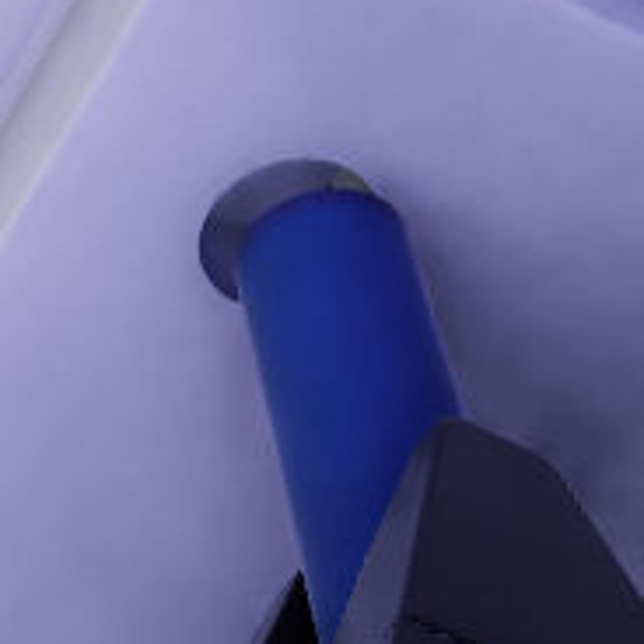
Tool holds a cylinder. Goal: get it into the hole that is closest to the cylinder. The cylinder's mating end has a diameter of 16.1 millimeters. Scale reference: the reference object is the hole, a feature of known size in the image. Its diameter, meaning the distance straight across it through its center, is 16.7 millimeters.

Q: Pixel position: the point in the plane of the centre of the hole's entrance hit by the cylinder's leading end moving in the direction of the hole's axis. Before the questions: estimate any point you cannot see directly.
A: [314, 233]

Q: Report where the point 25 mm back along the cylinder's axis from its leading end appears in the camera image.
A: [378, 464]

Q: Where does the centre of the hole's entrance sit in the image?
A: [291, 237]

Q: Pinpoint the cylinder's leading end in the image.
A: [320, 250]

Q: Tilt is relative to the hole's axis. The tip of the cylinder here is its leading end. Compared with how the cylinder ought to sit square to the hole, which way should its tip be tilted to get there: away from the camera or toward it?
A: Away from the camera

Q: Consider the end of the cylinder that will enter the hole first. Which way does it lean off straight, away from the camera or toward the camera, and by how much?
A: Toward the camera, 6°

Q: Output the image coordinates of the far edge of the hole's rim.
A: [316, 303]
